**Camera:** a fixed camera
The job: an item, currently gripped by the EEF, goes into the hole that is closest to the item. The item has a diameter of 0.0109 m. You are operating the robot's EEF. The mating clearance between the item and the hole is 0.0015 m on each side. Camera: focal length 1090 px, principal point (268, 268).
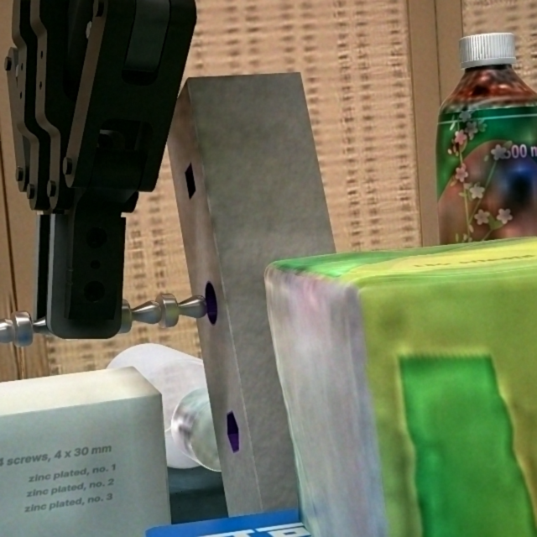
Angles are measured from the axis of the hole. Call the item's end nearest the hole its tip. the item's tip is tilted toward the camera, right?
no
